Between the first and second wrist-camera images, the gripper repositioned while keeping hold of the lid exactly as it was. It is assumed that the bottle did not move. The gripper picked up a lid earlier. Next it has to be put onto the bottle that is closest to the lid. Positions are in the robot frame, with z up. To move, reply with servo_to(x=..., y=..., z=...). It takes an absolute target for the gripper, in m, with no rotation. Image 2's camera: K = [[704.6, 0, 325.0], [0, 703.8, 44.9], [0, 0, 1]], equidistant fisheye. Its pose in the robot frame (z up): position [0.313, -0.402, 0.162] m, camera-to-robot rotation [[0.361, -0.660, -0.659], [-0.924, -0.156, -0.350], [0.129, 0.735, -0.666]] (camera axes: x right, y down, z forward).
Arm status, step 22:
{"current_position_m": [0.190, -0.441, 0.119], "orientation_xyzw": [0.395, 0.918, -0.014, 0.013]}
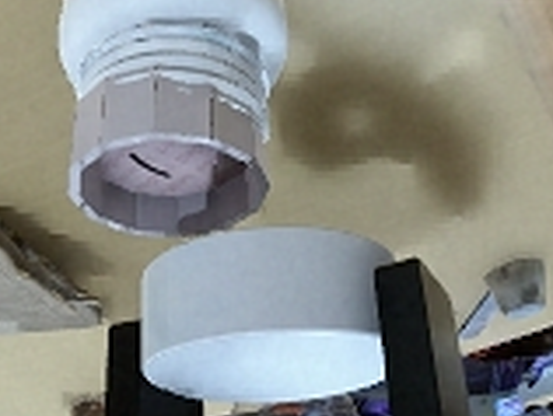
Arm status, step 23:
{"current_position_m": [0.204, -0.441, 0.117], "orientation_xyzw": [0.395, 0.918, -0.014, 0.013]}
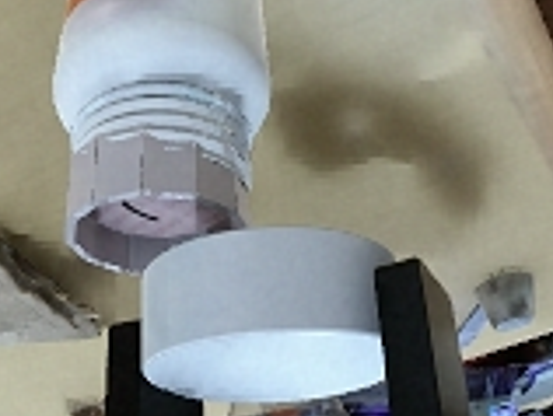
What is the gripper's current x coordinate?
0.204 m
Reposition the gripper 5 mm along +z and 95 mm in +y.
servo_to(x=0.204, y=-0.346, z=0.122)
